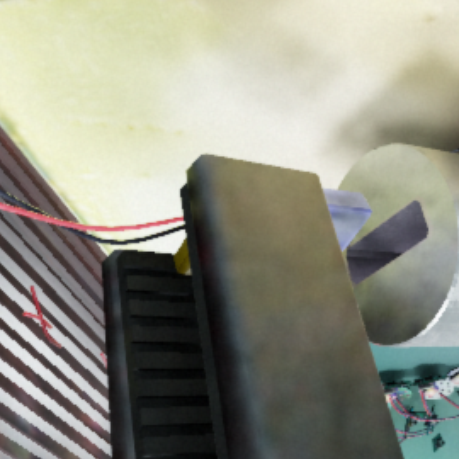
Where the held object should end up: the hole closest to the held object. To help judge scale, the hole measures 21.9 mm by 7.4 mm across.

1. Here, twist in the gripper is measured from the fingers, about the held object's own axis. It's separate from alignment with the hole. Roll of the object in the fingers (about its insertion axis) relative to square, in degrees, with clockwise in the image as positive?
-15°

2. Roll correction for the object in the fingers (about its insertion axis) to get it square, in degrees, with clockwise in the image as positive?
15°

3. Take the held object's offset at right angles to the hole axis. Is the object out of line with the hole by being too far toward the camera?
No

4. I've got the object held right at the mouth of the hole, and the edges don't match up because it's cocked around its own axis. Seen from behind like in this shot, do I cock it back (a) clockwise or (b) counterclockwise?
a

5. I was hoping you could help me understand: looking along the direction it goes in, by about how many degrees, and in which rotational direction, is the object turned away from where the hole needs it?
16° counterclockwise
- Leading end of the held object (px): [340, 239]
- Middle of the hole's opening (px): [384, 243]
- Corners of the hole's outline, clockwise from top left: [344, 251], [418, 197], [430, 235], [353, 286]
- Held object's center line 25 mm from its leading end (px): [220, 229]
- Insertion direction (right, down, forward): [0.79, 0.12, 0.60]
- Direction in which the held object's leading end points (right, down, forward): [0.79, 0.12, 0.61]
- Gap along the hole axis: 8.2 mm
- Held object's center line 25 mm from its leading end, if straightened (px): [219, 230]
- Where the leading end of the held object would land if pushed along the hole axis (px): [375, 242]
